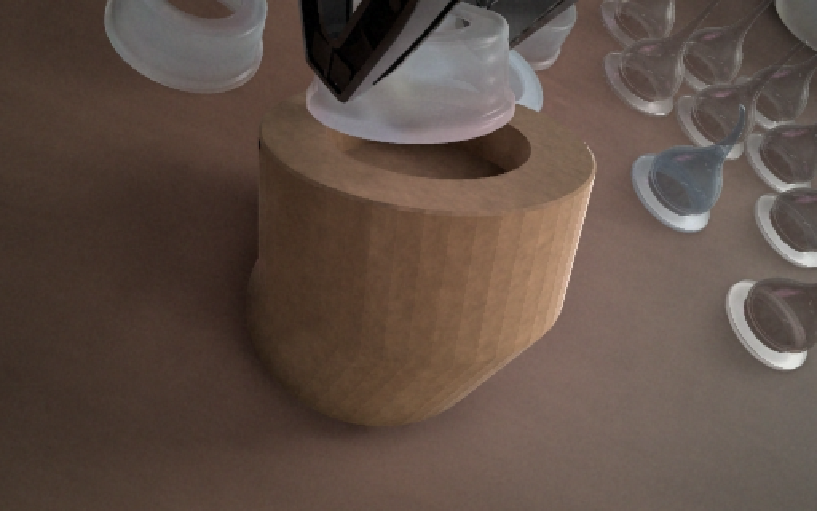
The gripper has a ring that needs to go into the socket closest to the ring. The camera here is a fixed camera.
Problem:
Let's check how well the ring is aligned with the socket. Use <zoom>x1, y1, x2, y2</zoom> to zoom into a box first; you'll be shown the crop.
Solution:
<zoom>170, 0, 600, 430</zoom>
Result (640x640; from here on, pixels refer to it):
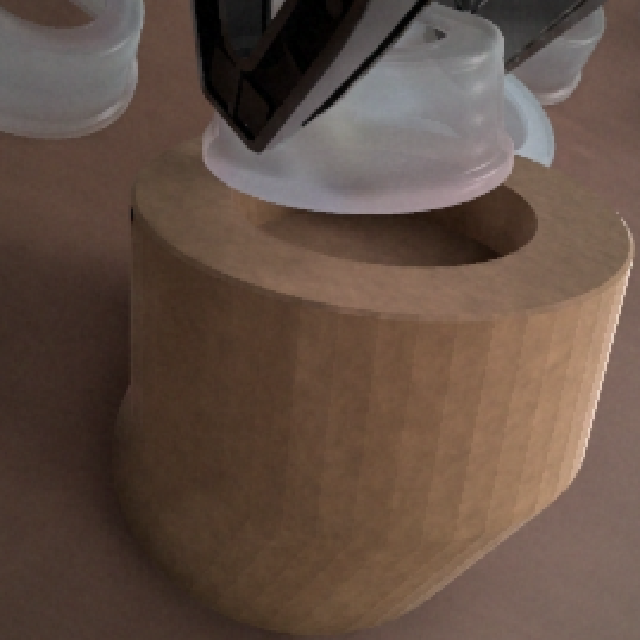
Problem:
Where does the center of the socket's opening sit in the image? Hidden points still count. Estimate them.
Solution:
[384, 201]
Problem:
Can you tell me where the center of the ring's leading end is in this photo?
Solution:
[357, 155]
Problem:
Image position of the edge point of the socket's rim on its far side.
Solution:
[388, 150]
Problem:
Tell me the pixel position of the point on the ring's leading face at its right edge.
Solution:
[512, 162]
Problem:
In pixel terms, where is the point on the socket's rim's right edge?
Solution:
[537, 218]
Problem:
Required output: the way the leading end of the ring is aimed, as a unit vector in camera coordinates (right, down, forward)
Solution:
[-0.03, 0.85, 0.52]
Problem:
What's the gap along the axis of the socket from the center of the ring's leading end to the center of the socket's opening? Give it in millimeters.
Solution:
7 mm
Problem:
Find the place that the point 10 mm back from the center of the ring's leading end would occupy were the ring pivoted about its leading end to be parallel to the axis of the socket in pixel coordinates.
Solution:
[365, 86]
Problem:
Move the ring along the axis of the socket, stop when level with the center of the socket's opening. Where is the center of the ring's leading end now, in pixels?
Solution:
[353, 198]
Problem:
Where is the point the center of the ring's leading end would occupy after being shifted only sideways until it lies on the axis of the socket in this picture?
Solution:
[389, 158]
